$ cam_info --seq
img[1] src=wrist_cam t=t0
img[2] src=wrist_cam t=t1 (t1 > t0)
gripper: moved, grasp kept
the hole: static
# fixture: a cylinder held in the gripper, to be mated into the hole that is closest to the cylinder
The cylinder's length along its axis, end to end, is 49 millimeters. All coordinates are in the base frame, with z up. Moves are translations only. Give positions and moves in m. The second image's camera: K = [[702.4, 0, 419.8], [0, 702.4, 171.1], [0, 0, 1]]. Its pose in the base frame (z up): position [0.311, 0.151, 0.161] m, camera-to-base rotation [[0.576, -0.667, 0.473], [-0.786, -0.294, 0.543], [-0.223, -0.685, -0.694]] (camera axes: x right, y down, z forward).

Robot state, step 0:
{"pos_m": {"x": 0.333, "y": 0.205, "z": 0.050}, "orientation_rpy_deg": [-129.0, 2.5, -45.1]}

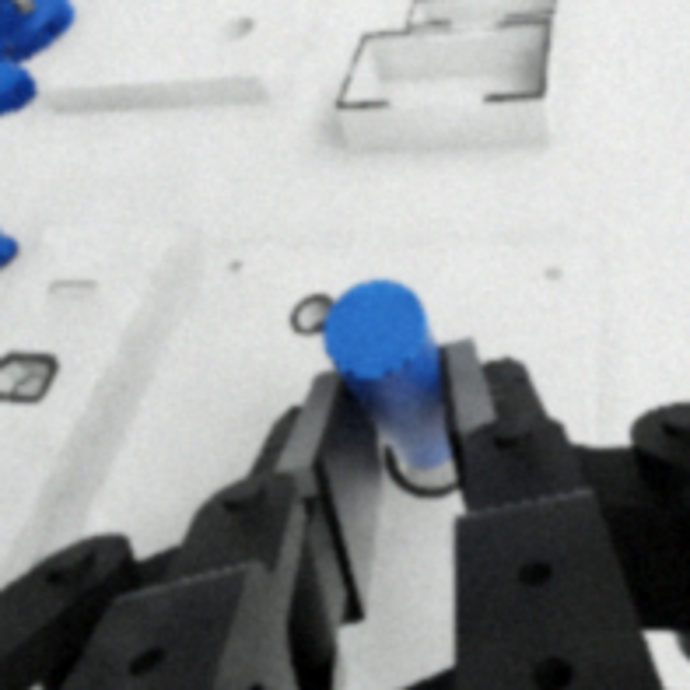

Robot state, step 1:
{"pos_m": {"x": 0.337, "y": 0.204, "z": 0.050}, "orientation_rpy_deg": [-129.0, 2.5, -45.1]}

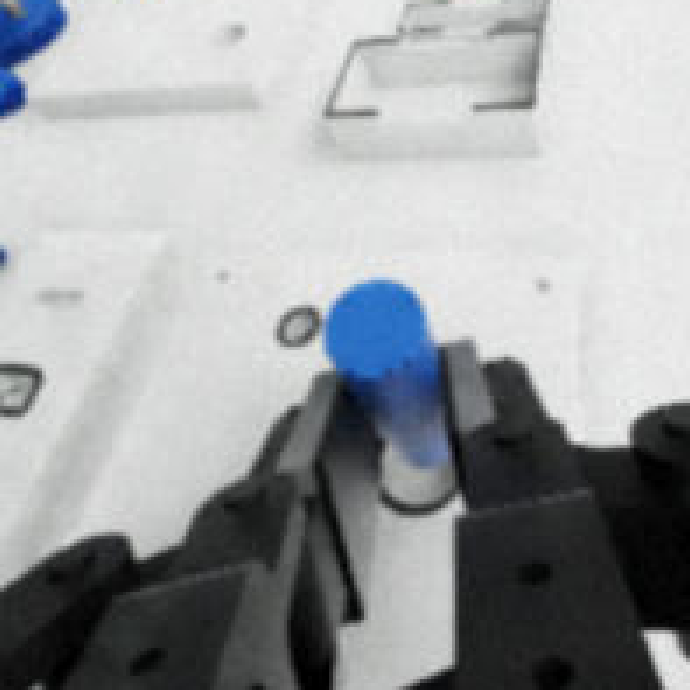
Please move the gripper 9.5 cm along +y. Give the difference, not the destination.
{"x": 0.000, "y": 0.095, "z": 0.000}

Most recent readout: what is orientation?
[-129.0, 2.5, -45.1]

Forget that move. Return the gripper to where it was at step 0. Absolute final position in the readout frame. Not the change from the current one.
{"x": 0.333, "y": 0.205, "z": 0.050}
